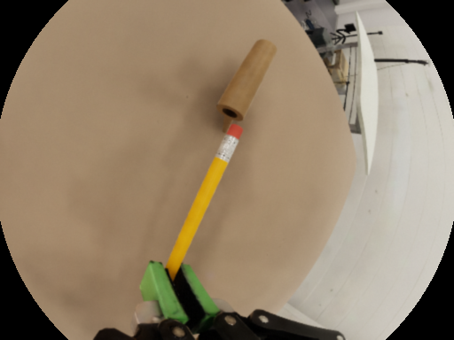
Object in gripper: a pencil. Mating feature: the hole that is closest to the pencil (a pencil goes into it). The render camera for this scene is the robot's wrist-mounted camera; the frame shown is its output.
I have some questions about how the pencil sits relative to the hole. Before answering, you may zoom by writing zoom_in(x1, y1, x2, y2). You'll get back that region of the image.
zoom_in(180, 90, 280, 190)
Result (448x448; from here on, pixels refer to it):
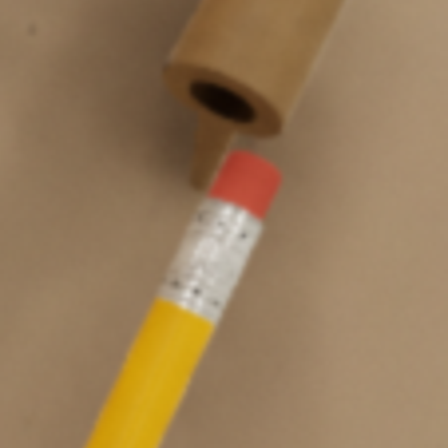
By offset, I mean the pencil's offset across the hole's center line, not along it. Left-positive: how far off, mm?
-6.7 mm
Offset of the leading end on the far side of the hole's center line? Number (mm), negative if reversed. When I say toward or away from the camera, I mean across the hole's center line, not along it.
-3.7
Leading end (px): (256, 164)
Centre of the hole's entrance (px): (222, 102)
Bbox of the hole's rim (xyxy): [188, 81, 256, 122]
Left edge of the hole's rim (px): (188, 86)
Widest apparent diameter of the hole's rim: 75 px
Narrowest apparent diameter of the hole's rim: 27 px
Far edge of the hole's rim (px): (217, 114)
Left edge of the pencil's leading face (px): (229, 150)
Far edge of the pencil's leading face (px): (251, 171)
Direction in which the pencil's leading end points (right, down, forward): [0.42, -0.90, 0.06]
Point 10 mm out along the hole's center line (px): (185, 174)
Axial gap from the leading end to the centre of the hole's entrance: 6.3 mm
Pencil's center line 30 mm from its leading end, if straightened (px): (137, 410)
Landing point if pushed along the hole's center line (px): (279, 117)
